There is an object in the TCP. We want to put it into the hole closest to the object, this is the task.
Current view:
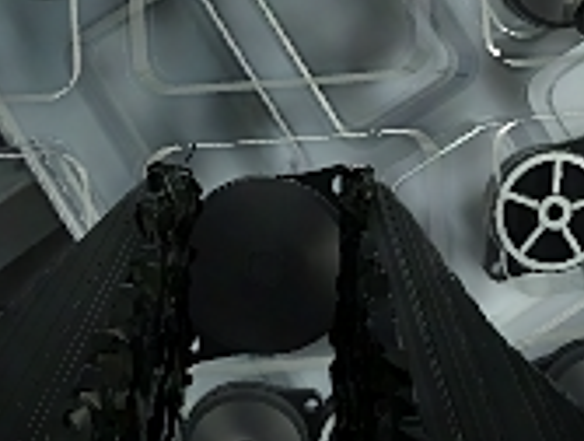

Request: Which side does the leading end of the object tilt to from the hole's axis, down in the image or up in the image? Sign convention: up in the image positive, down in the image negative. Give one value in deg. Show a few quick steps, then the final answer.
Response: Leading end at (265, 264)
10 mm back along its center line: (265, 269)
If it were straight, that would be at (264, 284)
The difference has a component of 14.8 px up in the image
At about 10.05 px/mm, that's 14.8 / 10.05 = 1.5 mm
Its tail end leans asin(1.5 / 10) = 9° that way, so its leading end points down in the image
So: -9
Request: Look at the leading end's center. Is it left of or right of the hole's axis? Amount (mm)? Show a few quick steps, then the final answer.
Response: Leading end at (265, 264), hole at (296, 233)
Gap along the axis ≈ 31.2 mm
Pushed straight in, it lands at (268, 218)
Its miss has a component of 28.0 px left
Scale that way ≈ 7.32 px/mm
Offset = 28.0 / 7.32 = 3.8 mm
So: 3.8 mm left
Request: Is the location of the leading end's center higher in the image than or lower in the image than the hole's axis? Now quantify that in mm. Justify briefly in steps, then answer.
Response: Leading end at (265, 264), hole at (296, 233)
Gap along the axis ≈ 31.2 mm
Pushed straight in, it lands at (268, 218)
Its miss has a component of 14.6 px up in the image
Scale that way ≈ 7.14 px/mm
Offset = 14.6 / 7.14 = 2.0 mm
So: 2.0 mm higher
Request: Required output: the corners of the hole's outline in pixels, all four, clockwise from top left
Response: (135, 147), (441, 125), (453, 311), (152, 334)
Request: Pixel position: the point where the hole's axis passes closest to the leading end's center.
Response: (302, 282)
